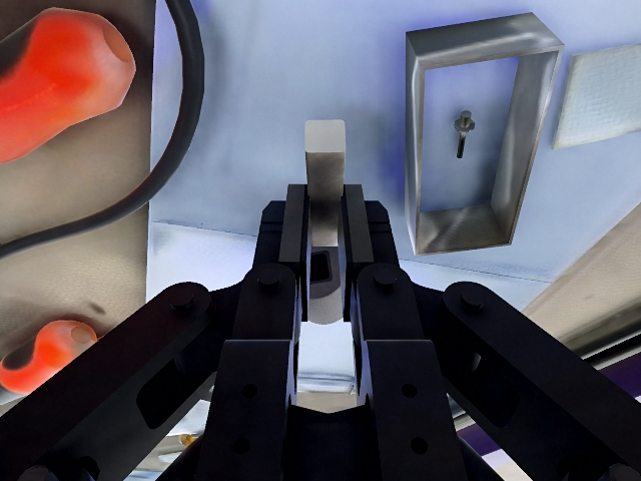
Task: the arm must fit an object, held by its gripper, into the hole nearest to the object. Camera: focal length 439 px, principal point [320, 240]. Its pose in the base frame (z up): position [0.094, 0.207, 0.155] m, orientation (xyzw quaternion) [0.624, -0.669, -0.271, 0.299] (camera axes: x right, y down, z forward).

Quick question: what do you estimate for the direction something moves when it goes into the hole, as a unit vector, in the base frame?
[-0.96, -0.10, -0.26]
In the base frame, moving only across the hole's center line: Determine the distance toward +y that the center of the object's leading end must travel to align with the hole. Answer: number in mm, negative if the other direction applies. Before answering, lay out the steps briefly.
Move to the right ≈ -7.8 mm, along [0.15, -0.98, -0.16]
Move further from the camera ≈ -0.1 mm, along [0.24, 0.19, -0.95]
y: -7.8 × -0.98 + -0.1 × 0.19 = 7.6 mm
Answer: 7.6
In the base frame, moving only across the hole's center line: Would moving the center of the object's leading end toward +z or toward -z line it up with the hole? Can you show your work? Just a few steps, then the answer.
Move to the right ≈ -7.8 mm, along [0.15, -0.98, -0.16]
Move further from the camera ≈ -0.1 mm, along [0.24, 0.19, -0.95]
z: -7.8 × -0.16 + -0.1 × -0.95 = 1.3 mm
Answer: +z
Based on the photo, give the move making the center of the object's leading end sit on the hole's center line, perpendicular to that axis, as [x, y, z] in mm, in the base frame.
[-1.2, 7.6, 1.3]
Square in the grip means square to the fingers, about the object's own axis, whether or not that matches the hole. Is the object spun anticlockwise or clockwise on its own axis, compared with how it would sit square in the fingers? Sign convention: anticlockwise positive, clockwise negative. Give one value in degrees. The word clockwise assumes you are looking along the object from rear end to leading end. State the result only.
1
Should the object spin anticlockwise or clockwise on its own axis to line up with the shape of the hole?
anticlockwise
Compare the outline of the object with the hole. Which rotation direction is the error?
Clockwise
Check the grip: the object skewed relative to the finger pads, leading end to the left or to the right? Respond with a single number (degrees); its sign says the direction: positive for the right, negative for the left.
1
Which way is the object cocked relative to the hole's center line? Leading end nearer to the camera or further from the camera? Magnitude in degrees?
3° further
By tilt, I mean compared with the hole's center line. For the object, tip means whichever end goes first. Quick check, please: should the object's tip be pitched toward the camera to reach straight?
Yes
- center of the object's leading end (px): [325, 233]
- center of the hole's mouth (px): [314, 267]
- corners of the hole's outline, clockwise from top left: [299, 257], [326, 253], [329, 278], [301, 282]
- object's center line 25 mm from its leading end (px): [325, 197]
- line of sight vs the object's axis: 26°
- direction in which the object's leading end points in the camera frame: [0.01, 0.43, 0.90]
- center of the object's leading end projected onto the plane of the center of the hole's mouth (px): [332, 262]
